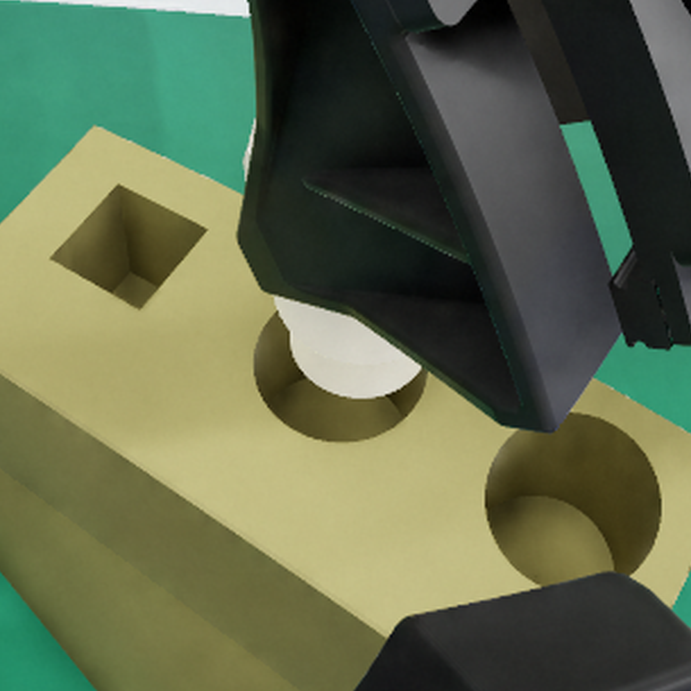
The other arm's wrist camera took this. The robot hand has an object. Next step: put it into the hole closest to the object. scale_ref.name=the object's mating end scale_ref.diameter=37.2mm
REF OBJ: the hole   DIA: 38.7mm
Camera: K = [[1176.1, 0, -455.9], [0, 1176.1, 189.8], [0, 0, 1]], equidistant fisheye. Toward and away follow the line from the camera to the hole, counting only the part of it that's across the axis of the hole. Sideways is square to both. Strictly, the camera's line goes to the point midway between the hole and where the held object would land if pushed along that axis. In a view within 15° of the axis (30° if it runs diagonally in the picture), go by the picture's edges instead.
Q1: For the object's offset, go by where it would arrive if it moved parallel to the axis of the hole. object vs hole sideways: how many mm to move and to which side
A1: 3 mm, left
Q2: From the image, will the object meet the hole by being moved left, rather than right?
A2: Yes
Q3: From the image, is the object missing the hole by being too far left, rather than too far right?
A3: No
